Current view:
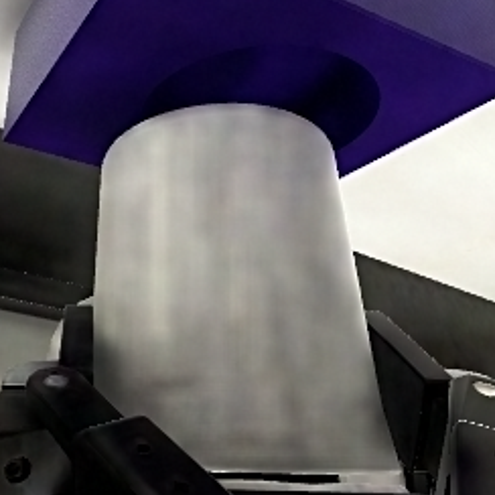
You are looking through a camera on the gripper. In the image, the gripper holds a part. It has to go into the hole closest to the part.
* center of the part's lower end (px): (212, 155)
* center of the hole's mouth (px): (254, 120)
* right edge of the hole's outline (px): (378, 109)
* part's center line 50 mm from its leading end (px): (223, 331)
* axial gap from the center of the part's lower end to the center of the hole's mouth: 10.8 mm
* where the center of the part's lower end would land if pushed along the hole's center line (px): (211, 123)

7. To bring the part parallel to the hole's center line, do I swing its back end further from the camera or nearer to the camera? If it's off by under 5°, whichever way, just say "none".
none

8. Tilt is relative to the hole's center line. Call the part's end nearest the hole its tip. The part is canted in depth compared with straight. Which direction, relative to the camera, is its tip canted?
Toward the camera

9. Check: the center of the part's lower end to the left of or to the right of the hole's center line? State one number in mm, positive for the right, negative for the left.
-12.2
